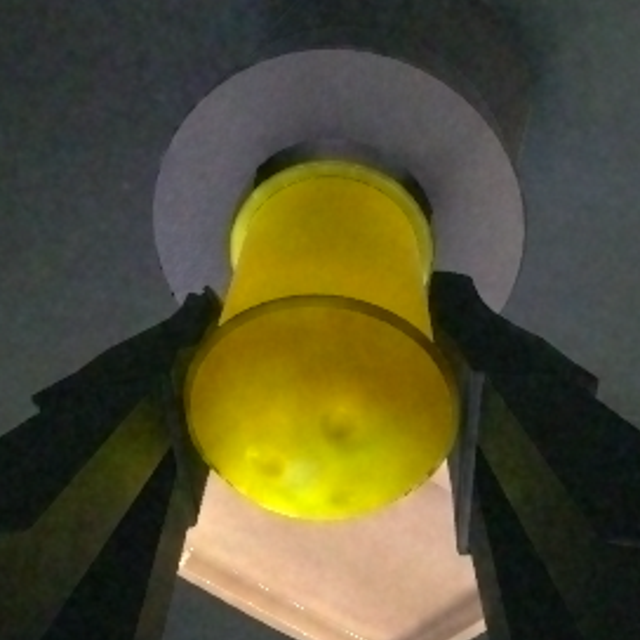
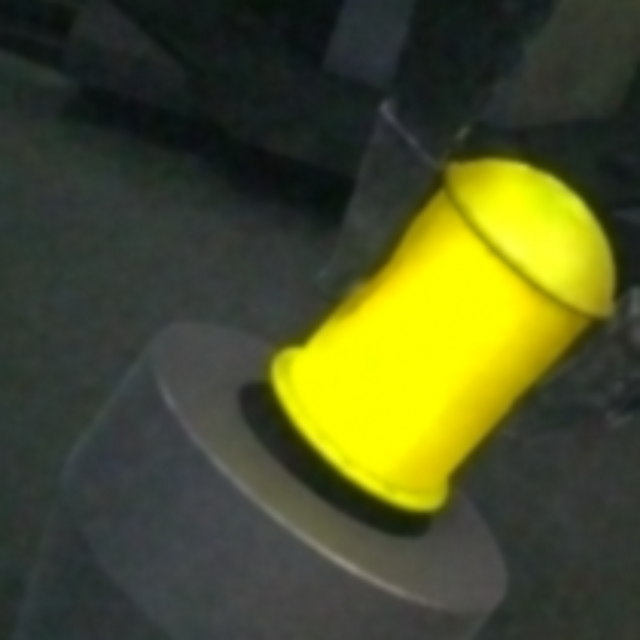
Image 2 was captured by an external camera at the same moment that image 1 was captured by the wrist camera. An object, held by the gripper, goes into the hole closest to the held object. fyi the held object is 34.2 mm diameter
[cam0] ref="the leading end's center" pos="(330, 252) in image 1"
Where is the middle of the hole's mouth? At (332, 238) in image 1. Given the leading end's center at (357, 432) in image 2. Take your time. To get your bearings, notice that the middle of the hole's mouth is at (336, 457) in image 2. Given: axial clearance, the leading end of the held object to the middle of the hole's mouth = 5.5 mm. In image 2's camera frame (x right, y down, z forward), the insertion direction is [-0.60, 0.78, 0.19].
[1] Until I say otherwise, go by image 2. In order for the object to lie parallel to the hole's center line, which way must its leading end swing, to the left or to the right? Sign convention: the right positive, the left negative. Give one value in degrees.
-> 4
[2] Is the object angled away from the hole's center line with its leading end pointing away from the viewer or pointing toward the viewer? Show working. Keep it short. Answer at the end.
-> Leading end at (357, 432)
30 mm back along its center line: (482, 292)
If it were straight, that would be at (473, 280)
The difference has a component of 2.8 px toward the viewer
At about 1.38 px/mm, that's 2.8 / 1.38 = 2.0 mm
Its back end leans asin(2.0 / 30) = 4° that way, so its leading end points away from the viewer
Final answer: away
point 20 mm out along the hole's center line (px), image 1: (319, 290)
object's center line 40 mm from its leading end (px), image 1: (320, 409)
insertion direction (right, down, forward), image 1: [0.14, -0.38, 0.91]
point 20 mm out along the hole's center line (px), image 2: (412, 358)
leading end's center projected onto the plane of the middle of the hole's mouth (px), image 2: (336, 458)
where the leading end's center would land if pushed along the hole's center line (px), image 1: (333, 239)
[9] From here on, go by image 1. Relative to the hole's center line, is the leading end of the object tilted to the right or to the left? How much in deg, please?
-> left, 5°
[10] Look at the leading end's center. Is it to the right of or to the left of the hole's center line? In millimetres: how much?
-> right, 0.3 mm
